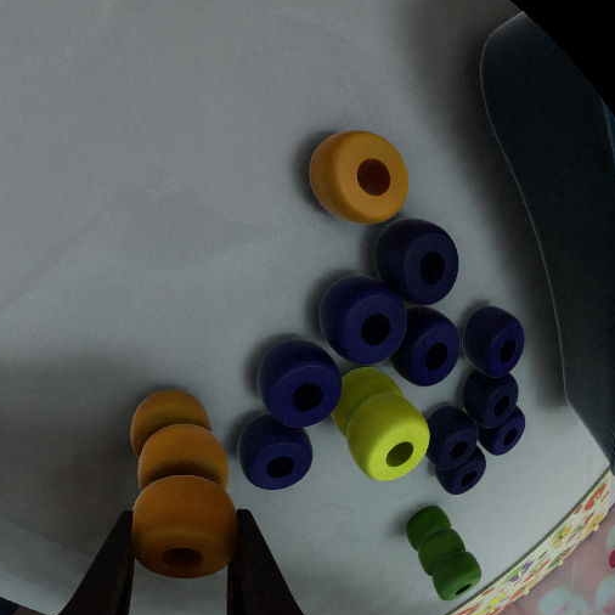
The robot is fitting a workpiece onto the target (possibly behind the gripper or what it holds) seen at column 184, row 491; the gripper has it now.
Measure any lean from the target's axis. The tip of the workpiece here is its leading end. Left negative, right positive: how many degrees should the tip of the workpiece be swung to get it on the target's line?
-4°
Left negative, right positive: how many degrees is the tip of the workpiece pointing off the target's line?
4°
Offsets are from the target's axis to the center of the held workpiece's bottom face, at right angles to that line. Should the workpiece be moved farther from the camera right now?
Yes
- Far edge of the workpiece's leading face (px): [186, 528]
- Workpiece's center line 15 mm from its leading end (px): [182, 547]
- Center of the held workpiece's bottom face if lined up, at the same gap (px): [184, 507]
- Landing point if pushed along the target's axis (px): [184, 486]
